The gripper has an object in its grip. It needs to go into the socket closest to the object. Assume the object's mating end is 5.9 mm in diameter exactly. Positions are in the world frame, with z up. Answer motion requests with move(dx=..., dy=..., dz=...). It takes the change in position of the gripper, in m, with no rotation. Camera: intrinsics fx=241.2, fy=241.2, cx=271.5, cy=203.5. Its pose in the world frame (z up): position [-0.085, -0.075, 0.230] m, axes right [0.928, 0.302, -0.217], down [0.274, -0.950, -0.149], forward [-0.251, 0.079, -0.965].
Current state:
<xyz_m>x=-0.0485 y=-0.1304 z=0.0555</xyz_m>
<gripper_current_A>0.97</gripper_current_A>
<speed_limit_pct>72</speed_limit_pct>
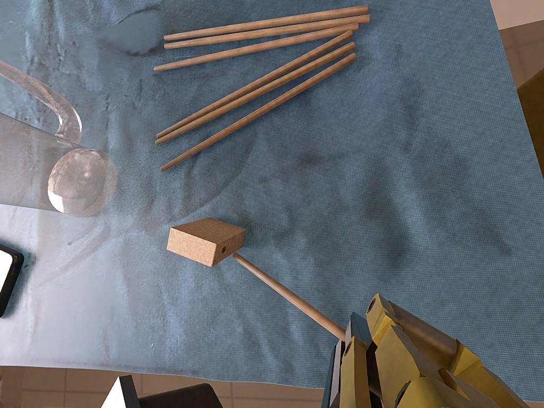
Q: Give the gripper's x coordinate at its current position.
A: -0.0485 m
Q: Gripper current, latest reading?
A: 0.97 A
